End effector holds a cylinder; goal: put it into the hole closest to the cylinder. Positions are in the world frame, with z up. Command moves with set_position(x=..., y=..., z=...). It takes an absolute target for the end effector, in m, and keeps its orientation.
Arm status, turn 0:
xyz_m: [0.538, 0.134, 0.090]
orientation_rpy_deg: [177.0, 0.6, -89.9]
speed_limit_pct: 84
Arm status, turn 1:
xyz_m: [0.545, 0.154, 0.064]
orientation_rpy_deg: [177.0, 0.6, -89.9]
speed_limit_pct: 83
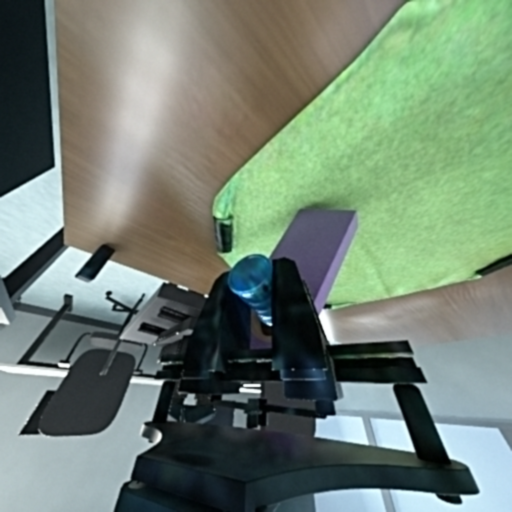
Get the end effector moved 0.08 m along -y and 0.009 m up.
set_position(x=0.545, y=0.074, z=0.073)
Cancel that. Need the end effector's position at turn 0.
[0.538, 0.134, 0.090]
